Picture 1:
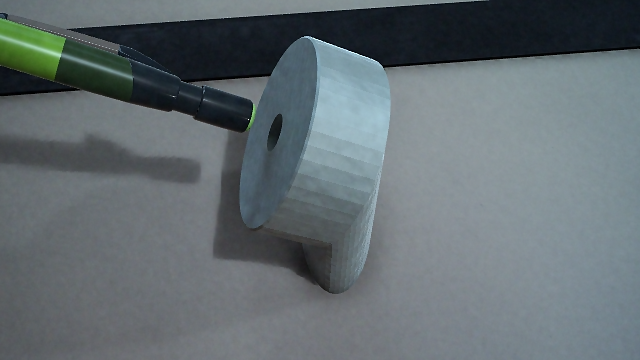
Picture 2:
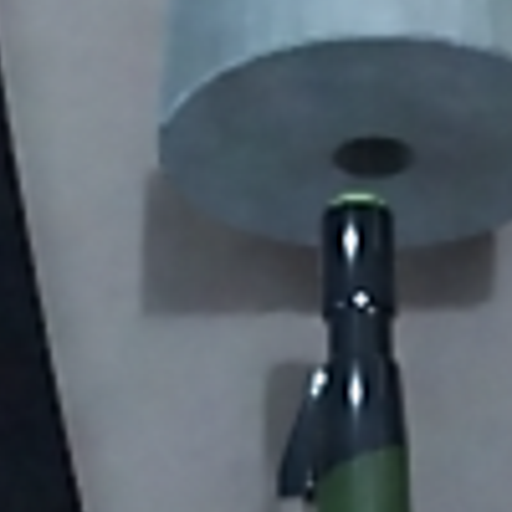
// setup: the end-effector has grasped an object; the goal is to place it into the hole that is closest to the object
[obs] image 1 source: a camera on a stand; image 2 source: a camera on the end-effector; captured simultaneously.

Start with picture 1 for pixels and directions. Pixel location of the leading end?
(252, 118)
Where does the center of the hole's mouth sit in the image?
(274, 132)
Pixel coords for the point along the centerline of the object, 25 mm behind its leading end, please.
(165, 92)
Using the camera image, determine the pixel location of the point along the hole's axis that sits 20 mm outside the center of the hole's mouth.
(206, 112)
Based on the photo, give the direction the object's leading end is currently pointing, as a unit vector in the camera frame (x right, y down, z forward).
[0.90, 0.25, 0.36]
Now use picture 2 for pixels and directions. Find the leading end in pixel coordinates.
(356, 204)
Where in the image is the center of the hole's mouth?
(373, 157)
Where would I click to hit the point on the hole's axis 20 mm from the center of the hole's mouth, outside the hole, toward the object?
(377, 297)
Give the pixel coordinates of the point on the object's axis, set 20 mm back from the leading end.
(360, 349)
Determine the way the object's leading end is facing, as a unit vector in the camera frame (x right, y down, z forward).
[-0.02, -0.95, 0.32]
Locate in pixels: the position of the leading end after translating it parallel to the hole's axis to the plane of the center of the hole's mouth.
(355, 158)
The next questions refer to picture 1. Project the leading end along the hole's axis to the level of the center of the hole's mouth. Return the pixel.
(275, 125)
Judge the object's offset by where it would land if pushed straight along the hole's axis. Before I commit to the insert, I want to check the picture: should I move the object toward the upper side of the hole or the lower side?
Move it toward the lower side in the picture.
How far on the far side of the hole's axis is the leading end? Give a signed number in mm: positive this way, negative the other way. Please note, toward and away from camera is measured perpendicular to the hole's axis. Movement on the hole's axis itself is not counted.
1.3
